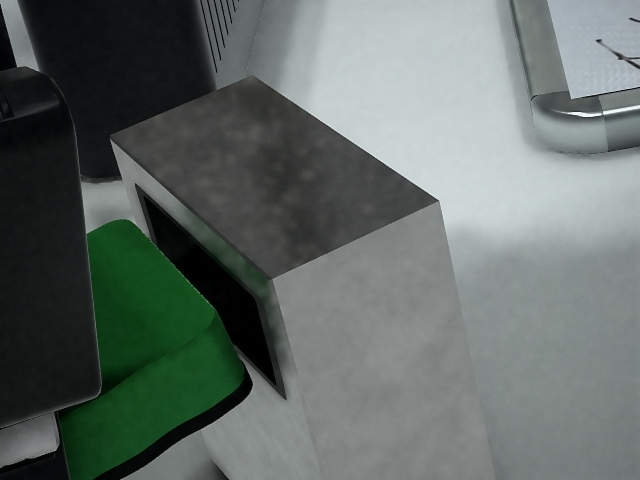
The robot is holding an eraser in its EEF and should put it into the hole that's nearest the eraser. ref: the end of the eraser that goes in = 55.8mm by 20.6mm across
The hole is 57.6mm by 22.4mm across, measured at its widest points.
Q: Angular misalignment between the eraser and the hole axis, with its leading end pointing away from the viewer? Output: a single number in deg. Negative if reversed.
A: -6
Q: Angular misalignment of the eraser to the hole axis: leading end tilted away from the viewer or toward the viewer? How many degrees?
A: 6 degrees toward
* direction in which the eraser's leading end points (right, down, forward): [0.83, -0.51, 0.21]
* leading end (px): [191, 297]
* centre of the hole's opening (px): [207, 287]
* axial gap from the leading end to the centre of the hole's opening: 0.0052 m
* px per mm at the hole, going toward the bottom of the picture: 4.8
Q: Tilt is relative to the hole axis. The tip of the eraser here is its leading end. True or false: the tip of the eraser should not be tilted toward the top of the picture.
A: True
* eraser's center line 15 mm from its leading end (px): [128, 335]
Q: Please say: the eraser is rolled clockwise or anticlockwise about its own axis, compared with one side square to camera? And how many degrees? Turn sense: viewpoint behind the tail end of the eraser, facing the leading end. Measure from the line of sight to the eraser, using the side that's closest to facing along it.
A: 33 degrees clockwise
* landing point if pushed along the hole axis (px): [214, 286]
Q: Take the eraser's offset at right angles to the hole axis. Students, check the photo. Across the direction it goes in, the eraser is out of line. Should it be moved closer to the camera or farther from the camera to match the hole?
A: Farther
